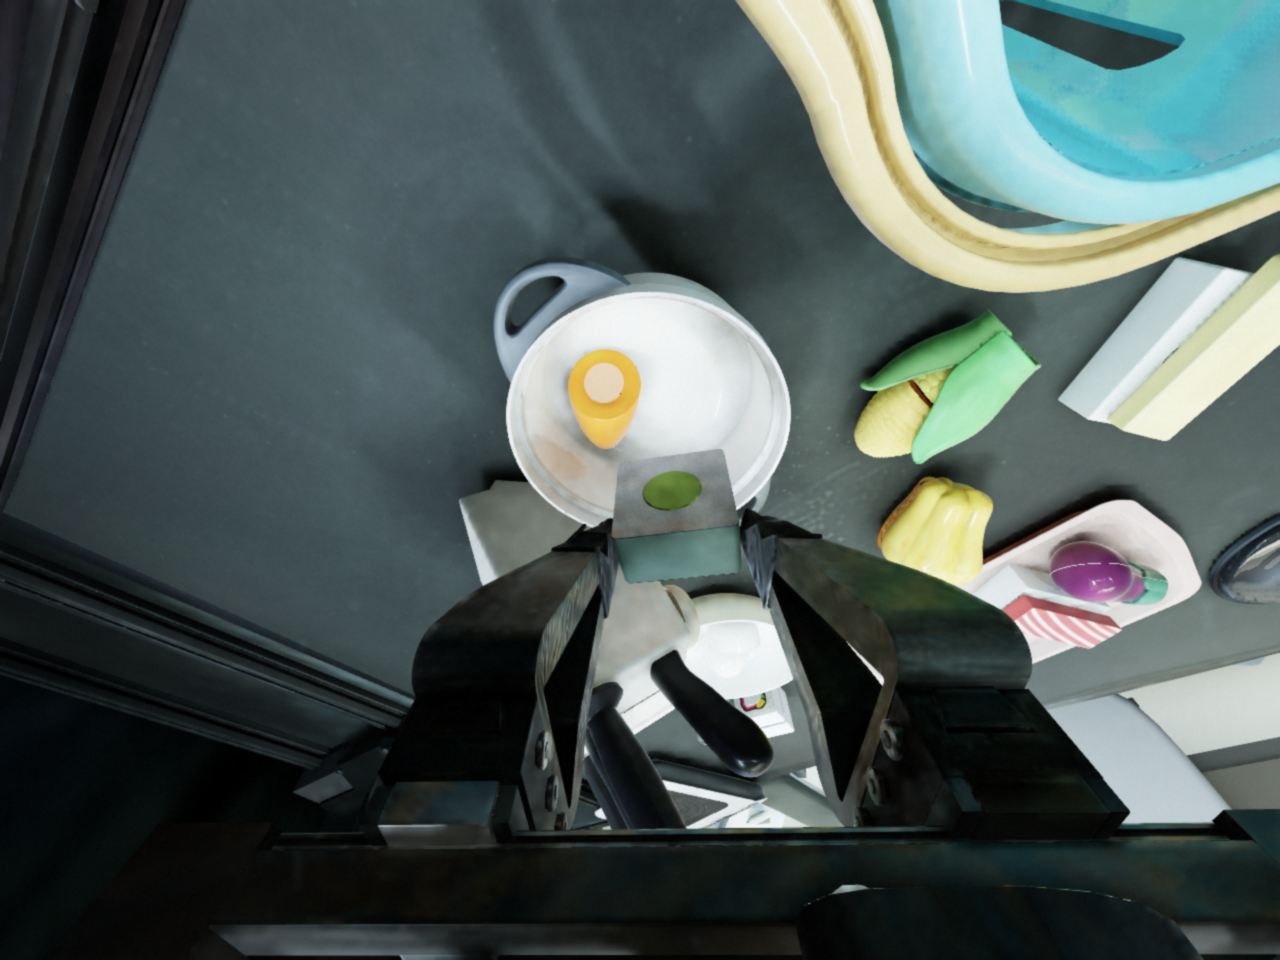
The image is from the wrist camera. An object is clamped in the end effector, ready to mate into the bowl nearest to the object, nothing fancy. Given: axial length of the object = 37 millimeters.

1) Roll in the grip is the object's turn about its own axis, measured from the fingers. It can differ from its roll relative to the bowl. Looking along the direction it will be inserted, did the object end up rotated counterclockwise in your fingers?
Yes
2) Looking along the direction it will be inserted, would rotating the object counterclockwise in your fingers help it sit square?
No
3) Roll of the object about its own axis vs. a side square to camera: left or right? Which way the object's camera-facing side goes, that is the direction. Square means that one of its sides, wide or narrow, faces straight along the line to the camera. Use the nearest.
left
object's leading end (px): (673, 478)
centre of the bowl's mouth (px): (648, 437)
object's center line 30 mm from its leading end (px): (677, 539)
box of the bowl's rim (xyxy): [511, 296, 786, 534]
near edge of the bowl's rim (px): (640, 296)
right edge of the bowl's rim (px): (786, 432)
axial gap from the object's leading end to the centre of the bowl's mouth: 29.5 mm
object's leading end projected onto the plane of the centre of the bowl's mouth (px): (670, 434)
